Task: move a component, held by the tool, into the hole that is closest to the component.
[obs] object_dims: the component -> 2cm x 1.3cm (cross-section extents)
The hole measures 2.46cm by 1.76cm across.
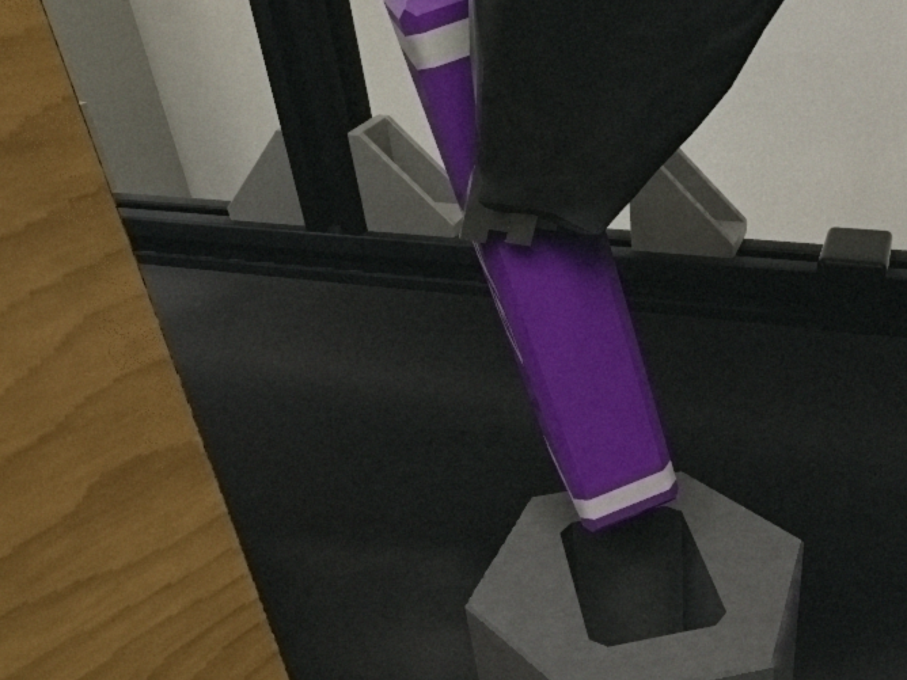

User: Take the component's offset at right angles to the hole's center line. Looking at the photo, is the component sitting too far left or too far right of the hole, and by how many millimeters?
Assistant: Too far left, 2.4 mm
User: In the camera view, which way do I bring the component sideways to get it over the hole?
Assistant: To the right
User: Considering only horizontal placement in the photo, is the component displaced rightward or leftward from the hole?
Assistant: It's displaced leftward.
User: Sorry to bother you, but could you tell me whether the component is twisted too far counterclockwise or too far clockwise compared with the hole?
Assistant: Counterclockwise
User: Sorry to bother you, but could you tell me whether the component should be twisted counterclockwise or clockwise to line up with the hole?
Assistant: Clockwise
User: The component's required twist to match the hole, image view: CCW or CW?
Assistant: CW
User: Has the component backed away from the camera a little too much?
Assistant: Yes
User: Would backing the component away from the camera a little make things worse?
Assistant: Yes
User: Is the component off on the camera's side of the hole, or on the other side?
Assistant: the other side
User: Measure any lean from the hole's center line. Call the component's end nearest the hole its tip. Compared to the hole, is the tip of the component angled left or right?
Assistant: Right.
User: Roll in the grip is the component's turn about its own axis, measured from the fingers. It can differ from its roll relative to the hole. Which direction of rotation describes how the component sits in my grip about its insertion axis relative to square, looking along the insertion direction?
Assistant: Counterclockwise
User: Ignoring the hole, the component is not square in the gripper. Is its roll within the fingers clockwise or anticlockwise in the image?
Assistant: Anticlockwise
